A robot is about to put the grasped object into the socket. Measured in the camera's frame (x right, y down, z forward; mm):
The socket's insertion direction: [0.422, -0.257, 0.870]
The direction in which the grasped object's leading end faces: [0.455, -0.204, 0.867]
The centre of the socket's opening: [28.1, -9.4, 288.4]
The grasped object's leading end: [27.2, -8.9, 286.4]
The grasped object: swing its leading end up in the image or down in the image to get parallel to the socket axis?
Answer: Up
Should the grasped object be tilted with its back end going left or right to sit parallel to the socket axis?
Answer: Right
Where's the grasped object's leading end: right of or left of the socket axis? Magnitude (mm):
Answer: 0 mm
